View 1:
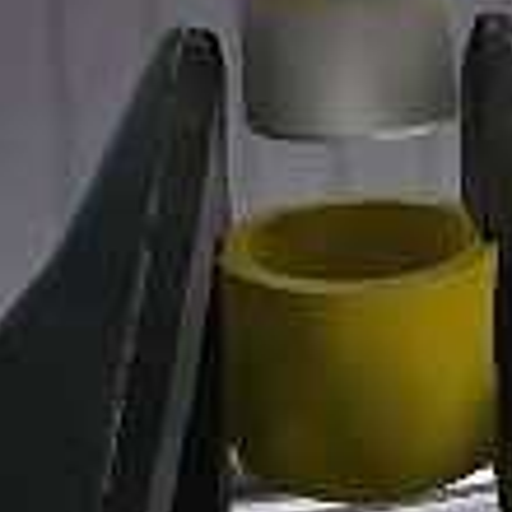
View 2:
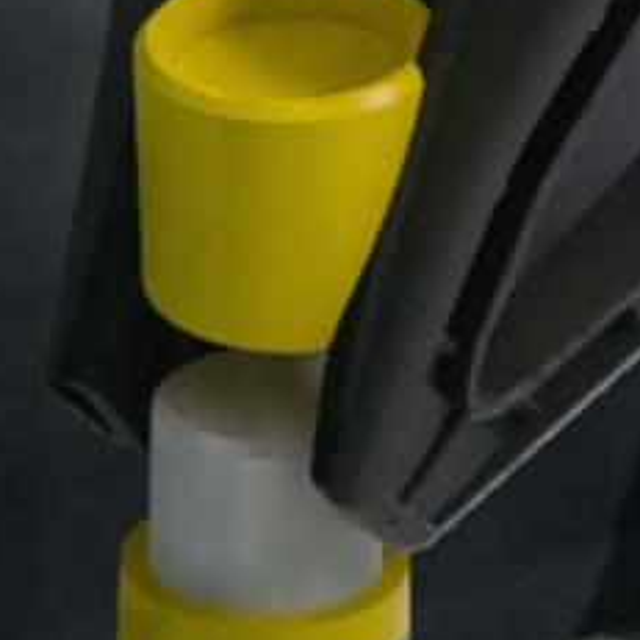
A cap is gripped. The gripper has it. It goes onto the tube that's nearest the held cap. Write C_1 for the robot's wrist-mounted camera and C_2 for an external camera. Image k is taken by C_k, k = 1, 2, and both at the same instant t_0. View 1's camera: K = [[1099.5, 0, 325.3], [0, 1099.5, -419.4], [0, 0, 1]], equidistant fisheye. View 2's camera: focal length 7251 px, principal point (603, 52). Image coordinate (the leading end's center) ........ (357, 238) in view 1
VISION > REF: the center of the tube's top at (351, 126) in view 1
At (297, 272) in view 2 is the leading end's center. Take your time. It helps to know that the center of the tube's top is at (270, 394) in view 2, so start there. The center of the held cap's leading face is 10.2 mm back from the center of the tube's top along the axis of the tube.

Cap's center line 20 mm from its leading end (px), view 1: (369, 419)
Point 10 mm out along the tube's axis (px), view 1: (356, 227)
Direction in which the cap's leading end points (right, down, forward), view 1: [-0.06, -0.97, 0.23]
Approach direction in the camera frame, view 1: [-0.05, -0.95, 0.32]
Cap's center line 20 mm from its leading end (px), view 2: (291, 60)
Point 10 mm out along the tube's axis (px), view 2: (273, 286)
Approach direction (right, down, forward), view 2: [-0.05, 0.91, 0.41]
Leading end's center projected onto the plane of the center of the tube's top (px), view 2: (293, 382)
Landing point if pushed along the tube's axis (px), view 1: (351, 131)
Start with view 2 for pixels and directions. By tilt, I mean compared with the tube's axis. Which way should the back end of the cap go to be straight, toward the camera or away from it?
Away from the camera, by 4.6°.
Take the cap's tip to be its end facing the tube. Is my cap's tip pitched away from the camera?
Yes.
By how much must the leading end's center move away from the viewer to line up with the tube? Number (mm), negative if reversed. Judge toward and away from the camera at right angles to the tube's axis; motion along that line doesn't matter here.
-2
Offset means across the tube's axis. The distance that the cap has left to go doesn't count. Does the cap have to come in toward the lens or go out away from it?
in
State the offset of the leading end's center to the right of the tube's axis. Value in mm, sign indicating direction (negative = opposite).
+2
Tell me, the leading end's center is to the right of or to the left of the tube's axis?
Right
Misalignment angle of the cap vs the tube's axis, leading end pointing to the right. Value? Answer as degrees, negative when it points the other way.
+3.0
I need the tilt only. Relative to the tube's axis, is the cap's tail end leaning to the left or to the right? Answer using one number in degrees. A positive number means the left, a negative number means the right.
+3.0
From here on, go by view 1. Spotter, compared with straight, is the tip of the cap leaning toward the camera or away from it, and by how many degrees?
Toward the camera, 5.4°
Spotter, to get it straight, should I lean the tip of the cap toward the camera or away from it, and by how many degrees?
Away from the camera, 5.4°
